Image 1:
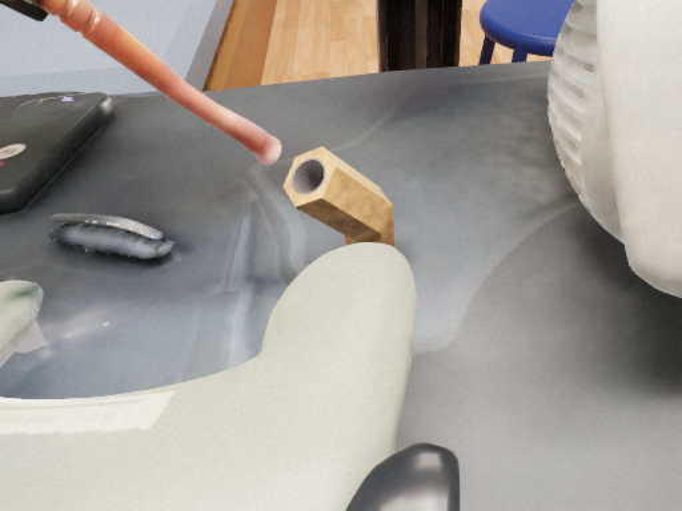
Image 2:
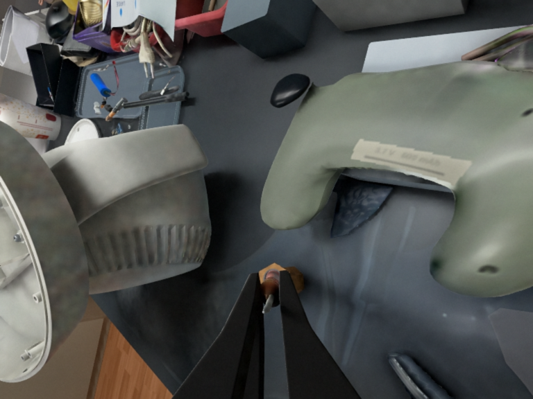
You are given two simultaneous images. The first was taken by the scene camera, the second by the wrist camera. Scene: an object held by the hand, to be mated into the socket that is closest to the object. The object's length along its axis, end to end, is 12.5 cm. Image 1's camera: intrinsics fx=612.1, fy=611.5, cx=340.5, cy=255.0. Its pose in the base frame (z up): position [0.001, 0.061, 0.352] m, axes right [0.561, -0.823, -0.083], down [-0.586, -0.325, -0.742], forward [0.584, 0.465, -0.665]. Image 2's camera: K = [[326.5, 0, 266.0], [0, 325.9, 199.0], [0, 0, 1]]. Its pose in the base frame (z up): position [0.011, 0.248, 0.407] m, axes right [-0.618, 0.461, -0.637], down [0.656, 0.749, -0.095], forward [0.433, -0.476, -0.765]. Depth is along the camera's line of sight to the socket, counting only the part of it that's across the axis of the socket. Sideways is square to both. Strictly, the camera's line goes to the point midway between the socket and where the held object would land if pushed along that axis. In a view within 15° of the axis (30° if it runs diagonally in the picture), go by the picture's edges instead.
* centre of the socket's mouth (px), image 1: x=308, y=176
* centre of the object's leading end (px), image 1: x=272, y=154
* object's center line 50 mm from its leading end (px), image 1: x=151, y=67
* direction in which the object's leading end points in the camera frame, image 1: [0.62, 0.39, 0.68]
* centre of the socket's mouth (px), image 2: x=274, y=280
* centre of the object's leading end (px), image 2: x=274, y=278
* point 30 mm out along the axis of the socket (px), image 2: x=274, y=277
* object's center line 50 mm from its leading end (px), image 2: x=273, y=285
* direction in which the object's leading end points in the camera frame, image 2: [0.04, 0.18, 0.98]
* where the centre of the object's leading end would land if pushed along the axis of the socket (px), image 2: x=274, y=280
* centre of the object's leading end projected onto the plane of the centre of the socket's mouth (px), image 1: x=308, y=176

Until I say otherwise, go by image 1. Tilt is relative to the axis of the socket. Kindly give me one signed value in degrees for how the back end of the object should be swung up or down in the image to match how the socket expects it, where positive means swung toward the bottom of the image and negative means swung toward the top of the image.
+3°

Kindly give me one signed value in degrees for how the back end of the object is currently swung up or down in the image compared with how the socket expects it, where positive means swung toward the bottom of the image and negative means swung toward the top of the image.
-3°

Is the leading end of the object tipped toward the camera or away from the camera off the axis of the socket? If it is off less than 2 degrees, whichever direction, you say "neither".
toward

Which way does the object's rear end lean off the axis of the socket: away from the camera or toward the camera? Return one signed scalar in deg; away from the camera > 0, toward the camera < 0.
7
